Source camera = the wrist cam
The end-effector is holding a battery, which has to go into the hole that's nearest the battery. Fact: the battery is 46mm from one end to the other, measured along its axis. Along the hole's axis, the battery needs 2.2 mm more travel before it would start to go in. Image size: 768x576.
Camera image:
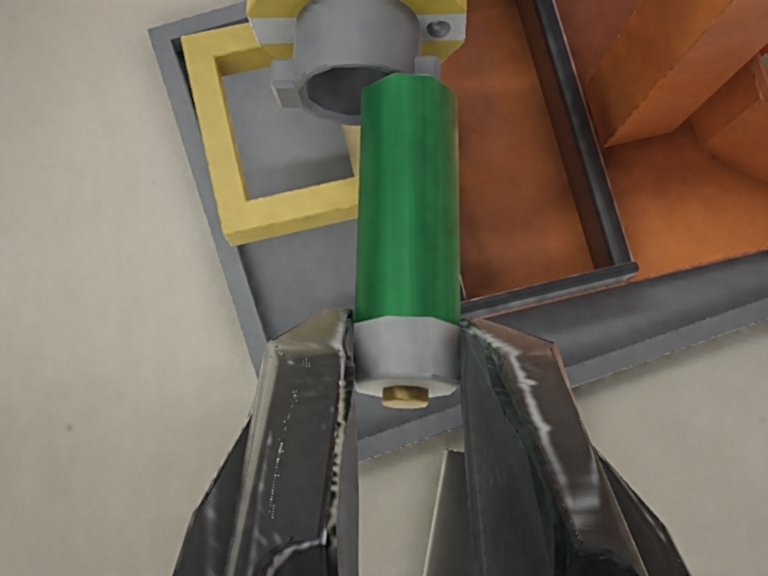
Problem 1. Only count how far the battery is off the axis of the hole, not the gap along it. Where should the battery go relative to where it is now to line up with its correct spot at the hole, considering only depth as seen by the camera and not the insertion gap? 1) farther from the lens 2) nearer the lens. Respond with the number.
1

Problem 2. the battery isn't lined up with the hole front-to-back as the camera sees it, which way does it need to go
back, away from the camera

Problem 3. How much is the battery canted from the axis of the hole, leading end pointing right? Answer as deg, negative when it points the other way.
0

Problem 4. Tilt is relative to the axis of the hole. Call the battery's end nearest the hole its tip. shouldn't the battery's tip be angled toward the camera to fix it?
yes

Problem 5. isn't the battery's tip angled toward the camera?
no
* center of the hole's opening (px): (355, 97)
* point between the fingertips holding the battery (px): (404, 333)
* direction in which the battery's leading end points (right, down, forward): [0.02, -0.95, 0.31]
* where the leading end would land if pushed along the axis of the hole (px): (408, 83)
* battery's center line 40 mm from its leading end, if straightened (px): (406, 362)
